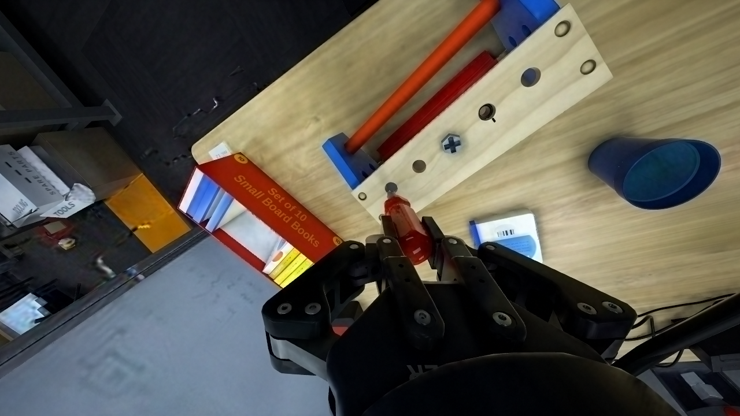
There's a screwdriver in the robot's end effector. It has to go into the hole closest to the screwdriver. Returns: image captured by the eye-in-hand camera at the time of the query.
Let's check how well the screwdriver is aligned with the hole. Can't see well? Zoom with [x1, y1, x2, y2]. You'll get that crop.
[340, 140, 440, 240]
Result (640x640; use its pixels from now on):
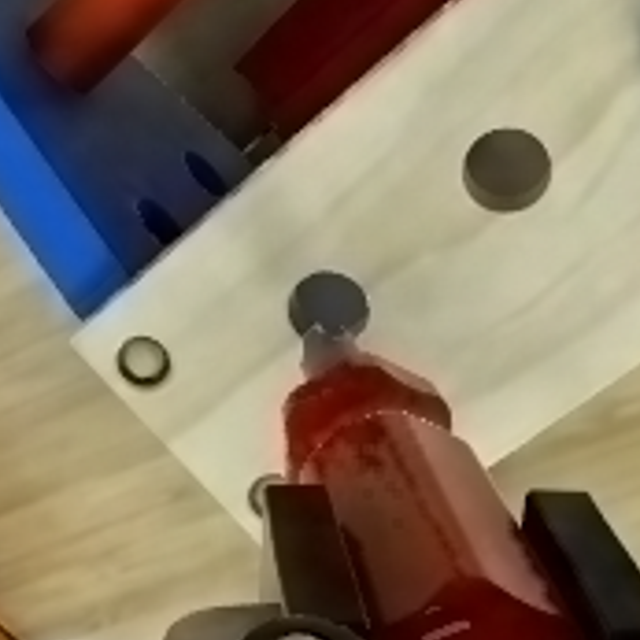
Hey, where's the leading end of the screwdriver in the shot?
(320,334)
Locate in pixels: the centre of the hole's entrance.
(328,310)
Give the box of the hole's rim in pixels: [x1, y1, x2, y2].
[288, 272, 368, 347]
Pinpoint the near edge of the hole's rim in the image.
(341,274)
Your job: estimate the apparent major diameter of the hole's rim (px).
81
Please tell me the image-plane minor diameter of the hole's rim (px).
74
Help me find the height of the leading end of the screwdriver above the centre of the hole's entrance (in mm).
5.7
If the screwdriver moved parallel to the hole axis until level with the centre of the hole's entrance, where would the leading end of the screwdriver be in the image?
(324,322)
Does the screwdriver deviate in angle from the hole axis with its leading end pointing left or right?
left
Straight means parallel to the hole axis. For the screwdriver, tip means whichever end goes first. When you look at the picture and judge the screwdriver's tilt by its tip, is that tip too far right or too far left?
The tip is too far left.
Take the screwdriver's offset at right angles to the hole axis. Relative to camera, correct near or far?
Near
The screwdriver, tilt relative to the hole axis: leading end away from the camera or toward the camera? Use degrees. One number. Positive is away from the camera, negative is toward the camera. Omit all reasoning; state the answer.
10
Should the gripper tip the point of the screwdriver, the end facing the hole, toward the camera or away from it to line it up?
Toward the camera
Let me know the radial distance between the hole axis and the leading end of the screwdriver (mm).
2.5
